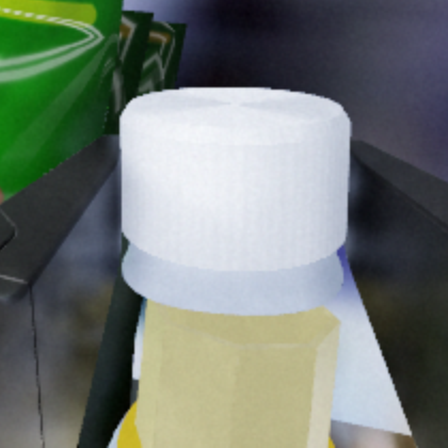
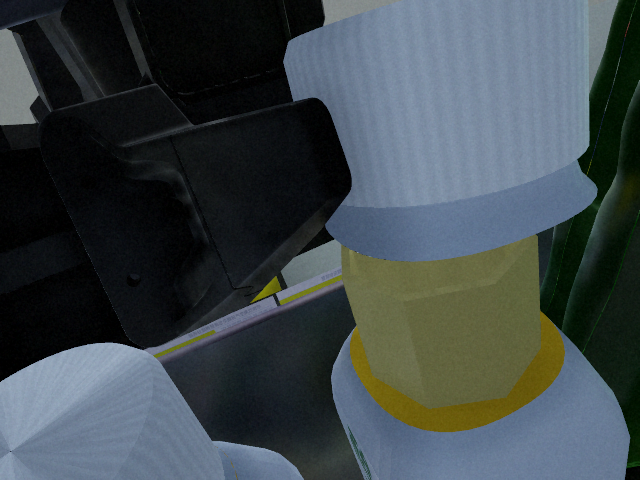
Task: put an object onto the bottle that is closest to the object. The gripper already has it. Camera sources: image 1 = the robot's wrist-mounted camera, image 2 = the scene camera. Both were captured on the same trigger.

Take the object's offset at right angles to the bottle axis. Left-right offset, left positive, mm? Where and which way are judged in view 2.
-3.4 mm

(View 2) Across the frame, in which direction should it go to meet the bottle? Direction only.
left

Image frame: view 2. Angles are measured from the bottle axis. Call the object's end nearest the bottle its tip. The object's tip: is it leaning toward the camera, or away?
toward

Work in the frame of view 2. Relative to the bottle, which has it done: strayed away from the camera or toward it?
toward

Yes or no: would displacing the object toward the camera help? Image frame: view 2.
No

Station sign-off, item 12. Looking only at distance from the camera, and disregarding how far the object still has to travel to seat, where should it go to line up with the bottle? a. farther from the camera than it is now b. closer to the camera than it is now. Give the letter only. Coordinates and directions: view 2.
a
